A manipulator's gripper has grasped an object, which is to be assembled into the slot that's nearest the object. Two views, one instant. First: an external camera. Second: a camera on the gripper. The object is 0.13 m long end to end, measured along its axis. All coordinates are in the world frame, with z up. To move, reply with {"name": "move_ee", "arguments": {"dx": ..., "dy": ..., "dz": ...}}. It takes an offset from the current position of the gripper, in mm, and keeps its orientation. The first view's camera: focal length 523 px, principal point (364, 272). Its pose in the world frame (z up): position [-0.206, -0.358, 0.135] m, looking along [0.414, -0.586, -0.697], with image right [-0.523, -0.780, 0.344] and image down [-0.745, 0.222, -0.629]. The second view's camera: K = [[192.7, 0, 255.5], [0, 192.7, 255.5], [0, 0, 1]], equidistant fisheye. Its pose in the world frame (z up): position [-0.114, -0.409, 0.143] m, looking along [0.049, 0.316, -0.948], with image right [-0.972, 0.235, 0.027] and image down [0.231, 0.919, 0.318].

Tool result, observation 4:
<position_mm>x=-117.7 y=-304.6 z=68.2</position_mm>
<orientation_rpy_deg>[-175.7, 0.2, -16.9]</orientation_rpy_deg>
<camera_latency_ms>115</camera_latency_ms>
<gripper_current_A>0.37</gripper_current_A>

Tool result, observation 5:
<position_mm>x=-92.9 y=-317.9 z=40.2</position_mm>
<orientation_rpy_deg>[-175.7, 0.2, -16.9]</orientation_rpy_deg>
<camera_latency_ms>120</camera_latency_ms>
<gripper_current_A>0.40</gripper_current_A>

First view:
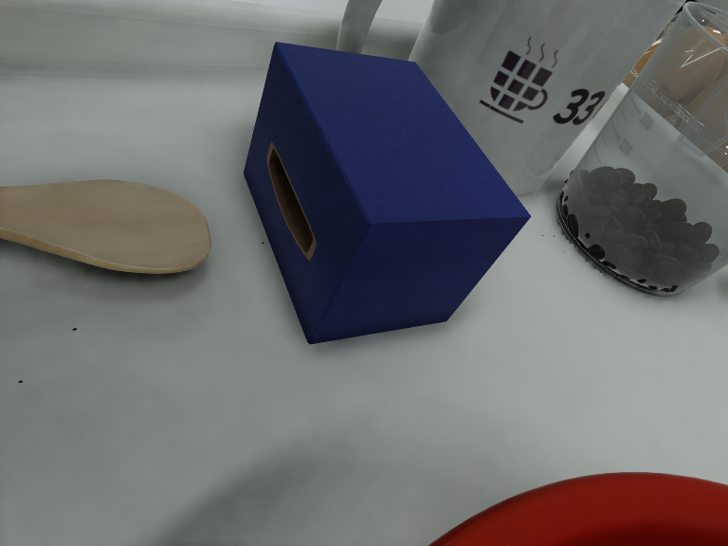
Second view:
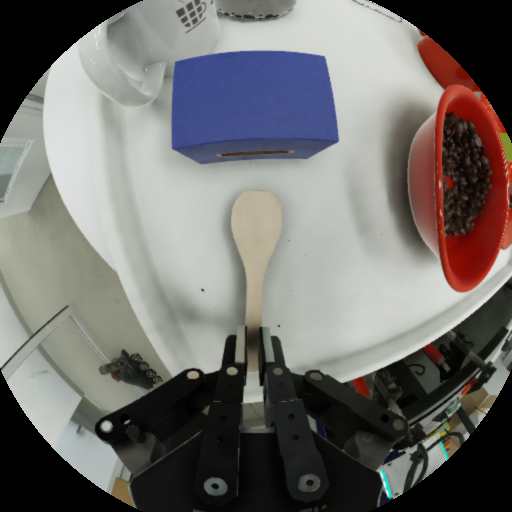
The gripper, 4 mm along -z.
{"name": "move_ee", "arguments": {"dx": 0.0, "dy": 0.0, "dz": -4.0}}
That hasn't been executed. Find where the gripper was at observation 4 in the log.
x=-117.7 y=-304.6 z=68.2
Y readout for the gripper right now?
-317.9 mm
